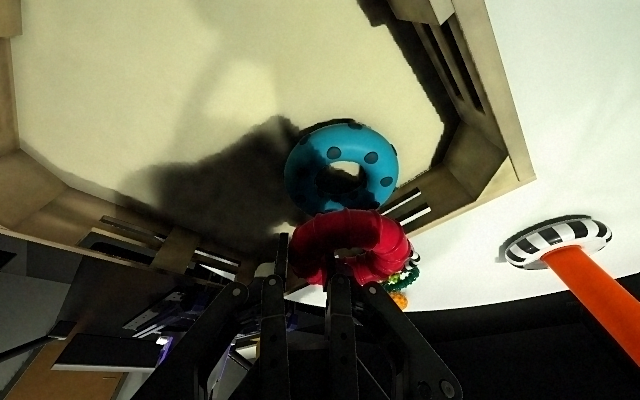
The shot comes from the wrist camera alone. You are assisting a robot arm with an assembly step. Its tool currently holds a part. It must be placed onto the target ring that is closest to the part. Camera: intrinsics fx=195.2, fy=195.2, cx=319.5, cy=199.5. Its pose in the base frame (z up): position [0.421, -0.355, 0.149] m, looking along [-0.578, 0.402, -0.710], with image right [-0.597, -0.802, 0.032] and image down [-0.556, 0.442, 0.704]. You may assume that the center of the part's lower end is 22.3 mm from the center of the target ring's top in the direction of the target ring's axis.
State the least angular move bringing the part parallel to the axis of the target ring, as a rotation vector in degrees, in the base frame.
[1, 0, 0]
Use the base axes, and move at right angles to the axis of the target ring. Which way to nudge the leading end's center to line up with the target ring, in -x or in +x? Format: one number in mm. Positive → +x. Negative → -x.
29.0
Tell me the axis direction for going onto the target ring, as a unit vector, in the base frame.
[0.00, 0.00, -1.00]
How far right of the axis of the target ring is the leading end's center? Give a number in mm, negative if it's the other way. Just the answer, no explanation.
-3.9
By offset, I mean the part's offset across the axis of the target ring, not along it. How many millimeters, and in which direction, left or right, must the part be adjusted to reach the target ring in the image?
3.9 mm, right
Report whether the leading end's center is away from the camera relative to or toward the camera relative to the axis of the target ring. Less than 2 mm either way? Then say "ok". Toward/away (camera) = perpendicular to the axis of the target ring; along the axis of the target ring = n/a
Away
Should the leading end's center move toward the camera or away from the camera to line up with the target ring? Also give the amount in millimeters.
Toward, 34.2 mm
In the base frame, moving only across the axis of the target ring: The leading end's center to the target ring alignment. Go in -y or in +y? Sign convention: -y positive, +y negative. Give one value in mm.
18.6
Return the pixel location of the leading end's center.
(344, 238)
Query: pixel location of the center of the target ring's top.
(342, 191)
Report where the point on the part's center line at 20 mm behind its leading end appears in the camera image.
(347, 260)
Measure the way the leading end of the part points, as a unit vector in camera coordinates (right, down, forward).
[-0.02, -0.71, 0.70]
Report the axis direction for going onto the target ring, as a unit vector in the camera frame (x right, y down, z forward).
[-0.03, -0.70, 0.71]
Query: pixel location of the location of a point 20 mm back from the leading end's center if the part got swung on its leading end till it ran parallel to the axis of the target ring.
(347, 259)
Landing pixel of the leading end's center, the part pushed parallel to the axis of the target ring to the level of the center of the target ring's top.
(341, 218)
